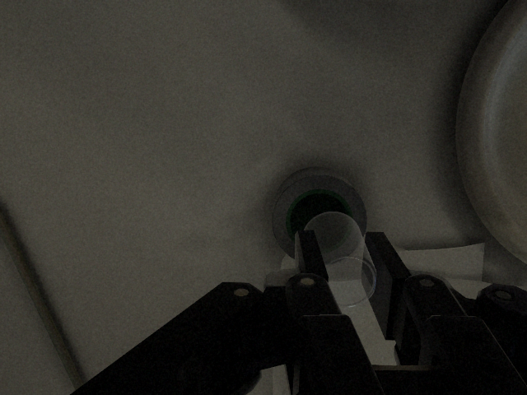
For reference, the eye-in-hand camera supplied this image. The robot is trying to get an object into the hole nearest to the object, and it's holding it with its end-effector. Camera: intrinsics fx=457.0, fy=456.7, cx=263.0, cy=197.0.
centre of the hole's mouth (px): (319, 221)
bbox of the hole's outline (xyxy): [290, 193, 348, 249]
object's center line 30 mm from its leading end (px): (344, 276)
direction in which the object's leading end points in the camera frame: [-0.02, -0.34, 0.94]
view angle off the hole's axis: 16°
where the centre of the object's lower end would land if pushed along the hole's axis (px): (327, 228)
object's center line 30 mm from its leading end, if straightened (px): (340, 265)

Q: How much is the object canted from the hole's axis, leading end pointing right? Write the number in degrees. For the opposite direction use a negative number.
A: -1

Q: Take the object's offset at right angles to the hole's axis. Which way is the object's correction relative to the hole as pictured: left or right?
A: Left

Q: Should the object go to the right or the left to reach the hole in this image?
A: The left

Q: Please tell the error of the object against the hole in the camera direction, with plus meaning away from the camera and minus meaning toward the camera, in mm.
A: +4.1 mm

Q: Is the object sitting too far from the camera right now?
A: Yes

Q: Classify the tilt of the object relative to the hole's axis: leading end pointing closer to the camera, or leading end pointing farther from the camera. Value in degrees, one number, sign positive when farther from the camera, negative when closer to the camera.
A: -8

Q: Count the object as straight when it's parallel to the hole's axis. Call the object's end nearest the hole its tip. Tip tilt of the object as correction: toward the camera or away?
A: As correction, the tip should be tilted 8° away from the camera.
